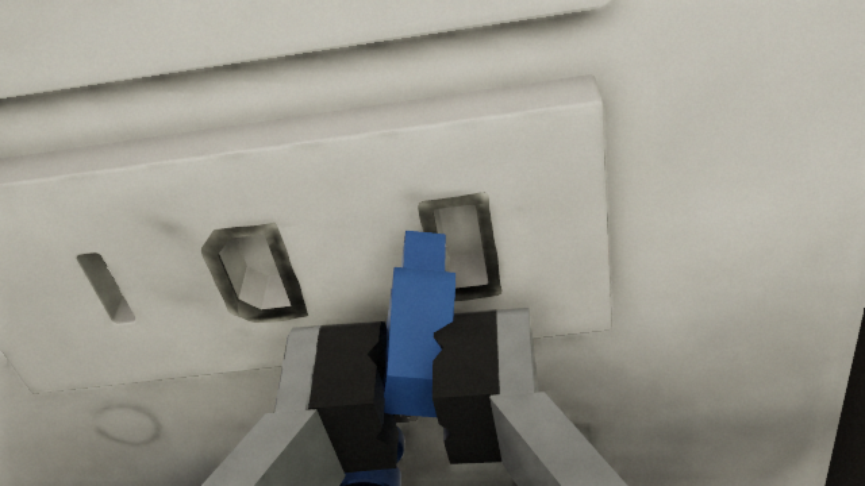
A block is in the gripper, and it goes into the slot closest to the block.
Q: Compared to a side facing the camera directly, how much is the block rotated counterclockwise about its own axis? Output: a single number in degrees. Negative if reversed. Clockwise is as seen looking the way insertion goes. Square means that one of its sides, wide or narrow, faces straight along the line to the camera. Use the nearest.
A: -5
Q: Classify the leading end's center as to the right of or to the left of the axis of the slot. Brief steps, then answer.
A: Leading end at (419, 270), slot at (461, 249)
Gap along the axis ≈ 4.0 mm
Pushed straight in, it lands at (420, 255)
Its miss has a component of 41.8 px left
Scale that way ≈ 5.76 px/mm
Offset = 41.8 / 5.76 = 7.3 mm
=> Left
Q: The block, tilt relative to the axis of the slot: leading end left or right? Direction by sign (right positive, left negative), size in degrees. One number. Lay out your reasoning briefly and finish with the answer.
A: Leading end at (419, 270)
20 mm back along its center line: (415, 364)
If it were straight, that would be at (417, 357)
The difference has a component of 2.2 px left
At about 6.52 px/mm, that's 2.2 / 6.52 = 0.3 mm
Its back end leans asin(0.3 / 20) = 1° that way, so its leading end points right
=> 1
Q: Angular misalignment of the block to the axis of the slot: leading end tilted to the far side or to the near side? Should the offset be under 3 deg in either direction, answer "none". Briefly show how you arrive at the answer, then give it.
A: Leading end at (419, 270)
20 mm back along its center line: (415, 364)
If it were straight, that would be at (417, 357)
The difference has a component of 6.9 px to the far side
At about 4.41 px/mm, that's 6.9 / 4.41 = 1.6 mm
Its back end leans asin(1.6 / 20) = 5° that way, so its leading end points to the near side
=> Near side
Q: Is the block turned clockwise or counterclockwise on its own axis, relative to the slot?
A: Clockwise
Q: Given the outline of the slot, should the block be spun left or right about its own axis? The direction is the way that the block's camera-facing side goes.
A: Left
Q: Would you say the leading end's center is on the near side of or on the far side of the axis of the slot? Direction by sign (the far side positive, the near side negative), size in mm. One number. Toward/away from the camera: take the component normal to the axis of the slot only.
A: 1.1
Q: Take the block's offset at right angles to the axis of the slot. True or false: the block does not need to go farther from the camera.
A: True
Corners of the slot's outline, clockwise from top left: (431, 209), (475, 203), (489, 287), (448, 292)
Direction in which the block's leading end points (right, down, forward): [0.02, -0.70, 0.71]
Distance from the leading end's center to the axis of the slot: 7.3 mm
